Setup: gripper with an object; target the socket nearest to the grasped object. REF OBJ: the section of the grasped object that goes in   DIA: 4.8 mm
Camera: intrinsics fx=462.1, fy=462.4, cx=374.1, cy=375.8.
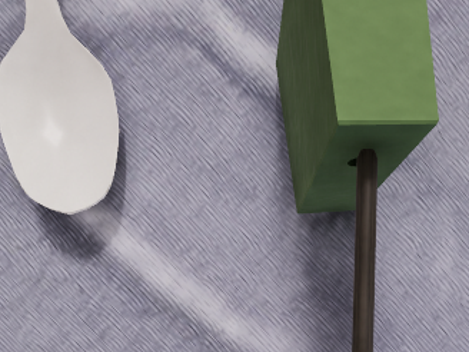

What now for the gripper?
Swing the object's rear end 9° to the right, pivoting on its leading end. Shift the object 1.9 mm to the left and 8.0 mm further from the camera. Then slide it straight in.
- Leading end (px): (367, 151)
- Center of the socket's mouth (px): (360, 162)
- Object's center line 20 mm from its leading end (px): (365, 249)
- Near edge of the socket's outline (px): (359, 157)
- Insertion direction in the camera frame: [-0.13, -0.98, -0.12]
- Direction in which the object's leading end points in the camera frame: [0.03, -0.99, -0.14]

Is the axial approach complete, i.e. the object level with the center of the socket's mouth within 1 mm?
Yes
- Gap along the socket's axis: 0.6 mm
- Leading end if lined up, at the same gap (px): (360, 164)
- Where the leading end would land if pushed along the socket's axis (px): (367, 148)
